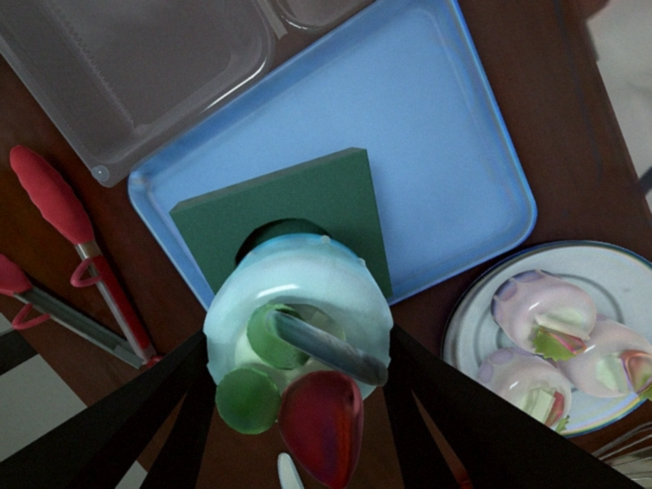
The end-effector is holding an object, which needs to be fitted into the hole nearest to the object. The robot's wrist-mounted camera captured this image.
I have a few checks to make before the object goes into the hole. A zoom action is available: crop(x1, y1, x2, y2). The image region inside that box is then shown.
crop(80, 89, 480, 489)
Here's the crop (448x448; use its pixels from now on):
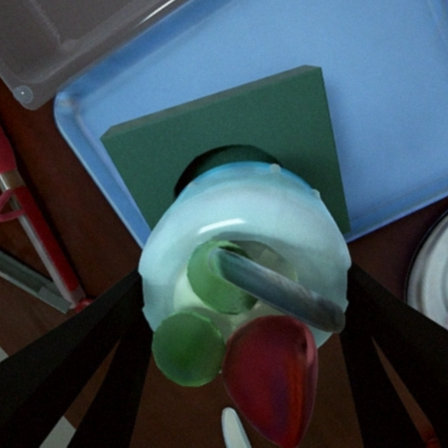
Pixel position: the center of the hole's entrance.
[235, 201]
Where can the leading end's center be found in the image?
[249, 239]
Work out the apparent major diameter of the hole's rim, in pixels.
120
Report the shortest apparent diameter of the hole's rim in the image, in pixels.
104
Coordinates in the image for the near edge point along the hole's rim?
[217, 146]
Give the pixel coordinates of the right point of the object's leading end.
[329, 218]
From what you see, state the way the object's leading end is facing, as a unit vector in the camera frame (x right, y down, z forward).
[-0.06, -0.31, 0.95]
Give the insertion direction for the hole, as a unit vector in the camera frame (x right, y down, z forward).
[-0.27, -0.37, 0.89]
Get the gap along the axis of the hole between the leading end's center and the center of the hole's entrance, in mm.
54
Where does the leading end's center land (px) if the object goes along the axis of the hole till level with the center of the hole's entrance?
[231, 185]
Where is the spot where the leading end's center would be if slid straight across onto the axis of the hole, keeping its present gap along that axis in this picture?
[253, 258]
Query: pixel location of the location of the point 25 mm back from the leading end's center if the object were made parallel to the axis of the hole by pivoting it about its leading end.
[263, 281]
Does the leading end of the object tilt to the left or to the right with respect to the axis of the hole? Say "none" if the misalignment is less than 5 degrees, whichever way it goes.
right
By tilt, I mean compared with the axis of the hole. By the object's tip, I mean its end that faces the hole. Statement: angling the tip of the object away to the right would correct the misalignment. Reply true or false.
false
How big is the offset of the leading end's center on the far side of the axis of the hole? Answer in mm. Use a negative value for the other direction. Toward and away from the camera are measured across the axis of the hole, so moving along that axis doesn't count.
-10
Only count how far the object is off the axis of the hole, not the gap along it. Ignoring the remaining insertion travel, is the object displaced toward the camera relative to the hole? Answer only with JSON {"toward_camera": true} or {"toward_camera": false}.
{"toward_camera": true}
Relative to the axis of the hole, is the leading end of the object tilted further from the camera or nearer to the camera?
further
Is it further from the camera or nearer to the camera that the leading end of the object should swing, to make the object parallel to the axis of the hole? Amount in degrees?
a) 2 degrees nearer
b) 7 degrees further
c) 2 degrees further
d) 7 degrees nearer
d
